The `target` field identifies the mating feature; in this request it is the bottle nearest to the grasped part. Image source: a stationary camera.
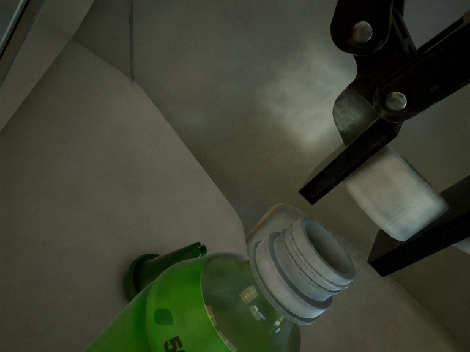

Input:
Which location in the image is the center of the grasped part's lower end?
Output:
(370, 205)
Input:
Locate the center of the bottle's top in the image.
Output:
(328, 246)
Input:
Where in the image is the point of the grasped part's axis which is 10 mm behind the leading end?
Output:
(395, 185)
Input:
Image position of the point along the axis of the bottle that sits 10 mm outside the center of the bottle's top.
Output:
(351, 227)
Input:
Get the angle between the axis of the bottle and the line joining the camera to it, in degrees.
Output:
70 deg
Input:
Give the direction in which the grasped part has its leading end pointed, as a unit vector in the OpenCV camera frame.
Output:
[-0.64, 0.66, 0.38]
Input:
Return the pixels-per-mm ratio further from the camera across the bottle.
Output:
1.0
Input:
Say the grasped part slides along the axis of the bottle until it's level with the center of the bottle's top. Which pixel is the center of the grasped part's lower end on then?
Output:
(330, 238)
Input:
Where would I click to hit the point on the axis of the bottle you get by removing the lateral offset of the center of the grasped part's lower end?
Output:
(371, 212)
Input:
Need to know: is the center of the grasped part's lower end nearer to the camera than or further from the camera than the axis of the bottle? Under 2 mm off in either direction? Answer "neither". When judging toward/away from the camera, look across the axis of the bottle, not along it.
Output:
Further
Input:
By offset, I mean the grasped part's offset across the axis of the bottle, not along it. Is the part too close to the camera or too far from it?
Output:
Too far
